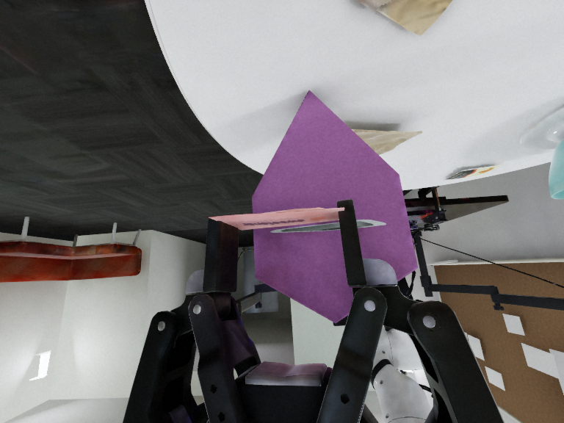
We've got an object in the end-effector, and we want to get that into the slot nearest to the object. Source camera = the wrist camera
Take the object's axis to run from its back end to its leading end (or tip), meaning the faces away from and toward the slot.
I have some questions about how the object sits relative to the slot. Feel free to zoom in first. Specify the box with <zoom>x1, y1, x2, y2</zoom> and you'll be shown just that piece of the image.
<zoom>190, 120, 460, 390</zoom>
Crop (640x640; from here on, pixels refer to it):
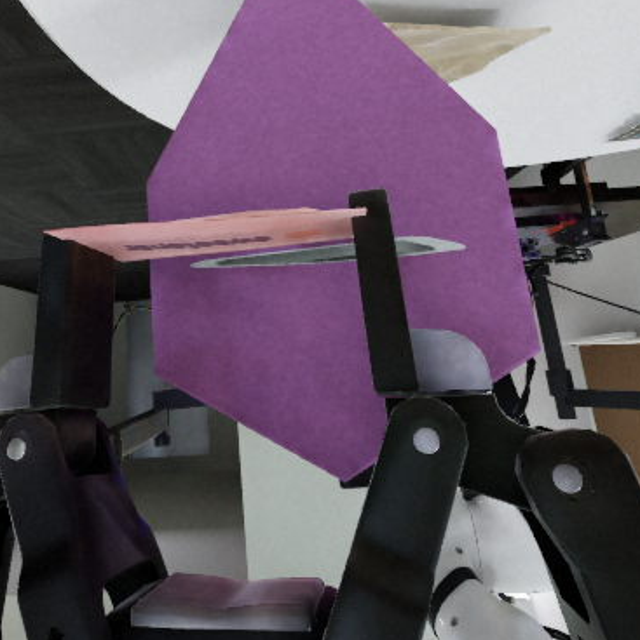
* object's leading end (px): (235, 250)
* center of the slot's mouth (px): (319, 256)
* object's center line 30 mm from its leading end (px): (199, 224)
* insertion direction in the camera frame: [0.26, 0.21, 0.94]
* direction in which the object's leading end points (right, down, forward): [0.27, 0.23, 0.94]

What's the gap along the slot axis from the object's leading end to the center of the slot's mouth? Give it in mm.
Unclear from nearly end-on: roughly 18 to 36 mm. A look from the side would settle it.
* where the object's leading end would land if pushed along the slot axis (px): (259, 267)

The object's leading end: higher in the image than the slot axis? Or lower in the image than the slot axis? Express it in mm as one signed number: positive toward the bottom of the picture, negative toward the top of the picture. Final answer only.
2.7

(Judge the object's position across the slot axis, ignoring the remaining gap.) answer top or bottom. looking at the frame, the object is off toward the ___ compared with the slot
bottom
